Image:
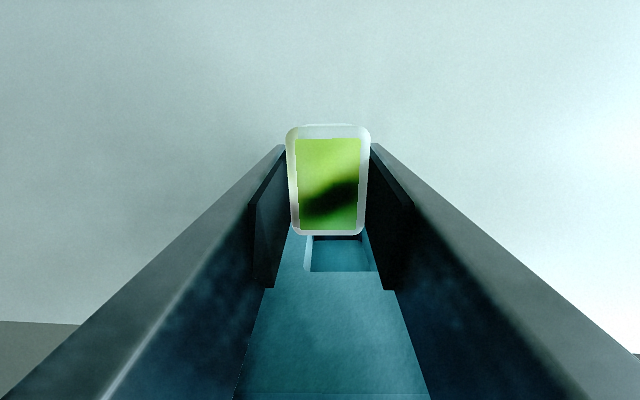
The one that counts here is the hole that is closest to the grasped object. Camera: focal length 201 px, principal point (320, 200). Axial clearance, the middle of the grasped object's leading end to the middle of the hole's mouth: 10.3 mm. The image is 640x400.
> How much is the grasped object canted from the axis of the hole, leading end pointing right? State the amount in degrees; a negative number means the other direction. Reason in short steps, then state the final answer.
Leading end at (327, 208)
30 mm back along its center line: (327, 153)
If it were straight, that would be at (326, 153)
The difference has a component of 0.4 px right
At about 2.01 px/mm, that's 0.4 / 2.01 = 0.2 mm
Its rear end leans asin(0.2 / 30) = 0° that way
So: 0
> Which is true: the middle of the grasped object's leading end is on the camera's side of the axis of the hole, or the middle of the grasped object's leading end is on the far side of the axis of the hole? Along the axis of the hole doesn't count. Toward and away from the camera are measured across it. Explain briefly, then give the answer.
Leading end at (327, 208), hole at (340, 230)
Gap along the axis ≈ 10.3 mm
Pushed straight in, it lands at (327, 225)
Its miss has a component of 5.1 px away from the camera
Scale that way ≈ 0.87 px/mm
Offset = 5.1 / 0.87 = 5.9 mm
So: far side
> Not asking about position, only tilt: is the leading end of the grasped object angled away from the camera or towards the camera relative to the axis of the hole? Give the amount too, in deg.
away, 1°
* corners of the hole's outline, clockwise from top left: (311, 208), (362, 207), (393, 271), (302, 272)
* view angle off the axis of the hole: 61°
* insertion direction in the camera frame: [0.02, 0.94, 0.35]
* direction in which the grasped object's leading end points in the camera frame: [0.02, 0.93, 0.37]
